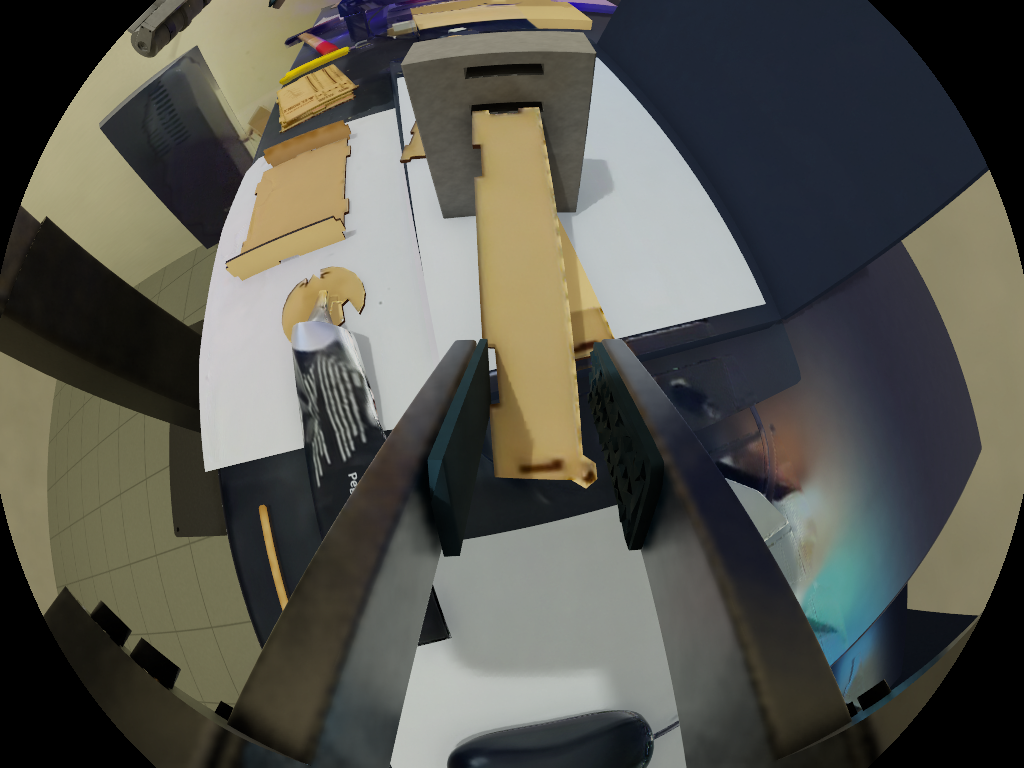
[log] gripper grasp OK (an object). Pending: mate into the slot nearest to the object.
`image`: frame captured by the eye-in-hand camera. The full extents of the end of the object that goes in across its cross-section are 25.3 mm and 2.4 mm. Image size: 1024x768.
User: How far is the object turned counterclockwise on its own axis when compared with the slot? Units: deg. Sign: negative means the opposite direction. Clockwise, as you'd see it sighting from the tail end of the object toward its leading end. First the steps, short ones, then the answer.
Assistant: Across its leading end, its midline runs from (472, 113) to (538, 108)
Matched to the slot, that would run from (472, 113) to (538, 108)
So it's rolled about 0°
Final answer: 0
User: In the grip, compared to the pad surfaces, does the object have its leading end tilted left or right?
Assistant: Left
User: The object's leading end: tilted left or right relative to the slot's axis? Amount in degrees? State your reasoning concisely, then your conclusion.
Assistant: Leading end at (505, 110)
50 mm back along its center line: (515, 214)
If it were straight, that would be at (508, 192)
The difference has a component of 5.9 px right
At about 3.36 px/mm, that's 5.9 / 3.36 = 1.8 mm
Its tail end leans asin(1.8 / 50) = 2° that way, so its leading end points left
Final answer: 2° left
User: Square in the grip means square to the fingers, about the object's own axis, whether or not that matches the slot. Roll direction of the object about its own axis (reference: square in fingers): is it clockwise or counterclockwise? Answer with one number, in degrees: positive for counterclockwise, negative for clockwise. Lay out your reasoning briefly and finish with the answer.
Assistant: Across its leading end, its midline runs from (472, 113) to (538, 108)
Square in the fingers, that would run from (472, 114) to (538, 108)
So it's rolled about 2° clockwise
Final answer: -2
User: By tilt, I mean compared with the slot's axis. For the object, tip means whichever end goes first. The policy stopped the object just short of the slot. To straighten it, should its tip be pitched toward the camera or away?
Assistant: Its tip should be pitched away from the camera.
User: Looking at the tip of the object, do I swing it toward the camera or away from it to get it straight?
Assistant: Away
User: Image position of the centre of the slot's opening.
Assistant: (506, 107)
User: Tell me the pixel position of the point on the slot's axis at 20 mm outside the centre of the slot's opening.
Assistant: (507, 133)
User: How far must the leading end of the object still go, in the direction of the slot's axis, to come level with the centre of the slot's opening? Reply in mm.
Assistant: 1.5 mm
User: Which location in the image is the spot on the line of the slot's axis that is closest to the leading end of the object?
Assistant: (506, 109)
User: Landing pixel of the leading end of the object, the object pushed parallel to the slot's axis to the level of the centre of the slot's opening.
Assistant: (505, 108)
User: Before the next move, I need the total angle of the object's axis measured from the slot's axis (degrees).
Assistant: 13
